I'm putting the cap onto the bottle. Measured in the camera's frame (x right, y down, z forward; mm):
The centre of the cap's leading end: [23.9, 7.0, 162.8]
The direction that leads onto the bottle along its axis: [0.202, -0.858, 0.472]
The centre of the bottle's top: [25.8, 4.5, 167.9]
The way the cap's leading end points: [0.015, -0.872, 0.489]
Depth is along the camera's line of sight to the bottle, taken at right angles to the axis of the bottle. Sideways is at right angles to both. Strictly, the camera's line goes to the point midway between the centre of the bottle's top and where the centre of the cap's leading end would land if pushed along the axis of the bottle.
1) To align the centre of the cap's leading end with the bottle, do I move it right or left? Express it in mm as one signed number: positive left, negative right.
-0.7

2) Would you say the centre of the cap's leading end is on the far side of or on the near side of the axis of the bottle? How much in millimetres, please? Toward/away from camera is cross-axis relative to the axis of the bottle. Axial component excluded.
Near side, 3.3 mm

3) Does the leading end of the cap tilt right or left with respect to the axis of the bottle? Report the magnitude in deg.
Left, 11°
